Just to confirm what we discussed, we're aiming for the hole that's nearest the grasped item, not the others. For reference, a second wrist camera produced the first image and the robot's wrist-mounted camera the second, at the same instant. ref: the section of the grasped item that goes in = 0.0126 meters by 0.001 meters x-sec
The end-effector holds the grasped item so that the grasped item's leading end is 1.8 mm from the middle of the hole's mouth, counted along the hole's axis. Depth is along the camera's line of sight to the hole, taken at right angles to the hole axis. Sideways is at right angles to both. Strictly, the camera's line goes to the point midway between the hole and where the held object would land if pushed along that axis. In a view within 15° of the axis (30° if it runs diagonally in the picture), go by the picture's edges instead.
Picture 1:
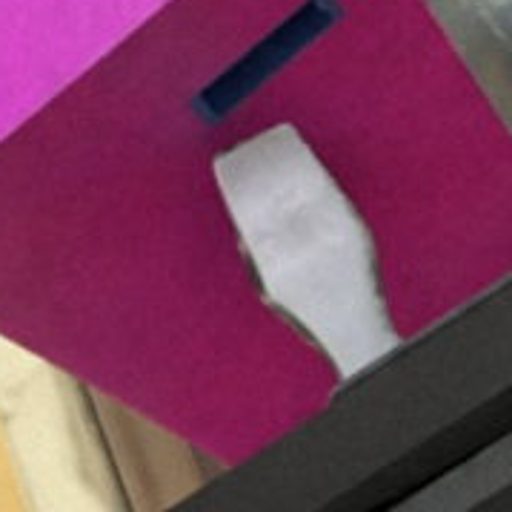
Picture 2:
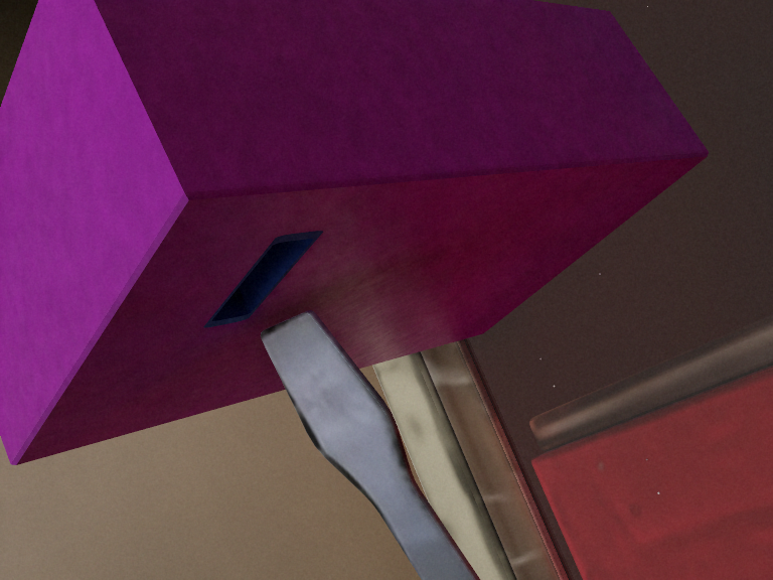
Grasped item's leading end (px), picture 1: (245, 136)
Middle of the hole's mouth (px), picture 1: (266, 57)
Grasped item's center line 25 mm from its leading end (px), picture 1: (353, 327)
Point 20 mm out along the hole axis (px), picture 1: (362, 175)
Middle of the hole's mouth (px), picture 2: (260, 281)
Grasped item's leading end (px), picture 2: (281, 317)
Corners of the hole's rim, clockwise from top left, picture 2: (274, 243), (315, 237), (249, 314), (210, 322)
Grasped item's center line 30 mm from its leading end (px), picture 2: (410, 516)
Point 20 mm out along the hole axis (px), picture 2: (335, 435)
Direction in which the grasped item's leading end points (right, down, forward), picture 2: [-0.55, -0.84, 0.00]
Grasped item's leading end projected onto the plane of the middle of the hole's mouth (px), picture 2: (275, 306)
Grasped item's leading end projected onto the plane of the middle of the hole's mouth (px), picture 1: (238, 126)
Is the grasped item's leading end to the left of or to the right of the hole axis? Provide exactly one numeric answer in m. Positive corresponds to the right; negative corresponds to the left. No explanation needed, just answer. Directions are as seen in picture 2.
0.000
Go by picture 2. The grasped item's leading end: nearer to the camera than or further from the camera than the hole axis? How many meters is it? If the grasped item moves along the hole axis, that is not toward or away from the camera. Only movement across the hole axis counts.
Further, 0.010 m
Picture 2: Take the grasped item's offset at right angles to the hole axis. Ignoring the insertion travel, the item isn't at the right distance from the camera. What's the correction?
Bring it closer to the camera.
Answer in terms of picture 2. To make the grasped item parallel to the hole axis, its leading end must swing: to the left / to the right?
Right
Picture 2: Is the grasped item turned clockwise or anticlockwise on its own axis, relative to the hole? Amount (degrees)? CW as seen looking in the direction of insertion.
Clockwise, 6°
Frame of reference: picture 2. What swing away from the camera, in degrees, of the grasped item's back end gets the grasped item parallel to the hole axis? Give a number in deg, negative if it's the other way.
-16
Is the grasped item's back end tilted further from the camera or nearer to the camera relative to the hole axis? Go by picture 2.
Further
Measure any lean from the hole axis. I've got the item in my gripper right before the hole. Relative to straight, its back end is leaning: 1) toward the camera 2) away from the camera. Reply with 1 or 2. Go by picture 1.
2
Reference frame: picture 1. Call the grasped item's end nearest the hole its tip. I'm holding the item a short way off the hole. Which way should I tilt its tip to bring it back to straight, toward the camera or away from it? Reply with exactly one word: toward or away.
away
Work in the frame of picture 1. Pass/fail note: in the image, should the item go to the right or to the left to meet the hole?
To the right
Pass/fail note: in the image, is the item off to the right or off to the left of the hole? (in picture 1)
Off to the left
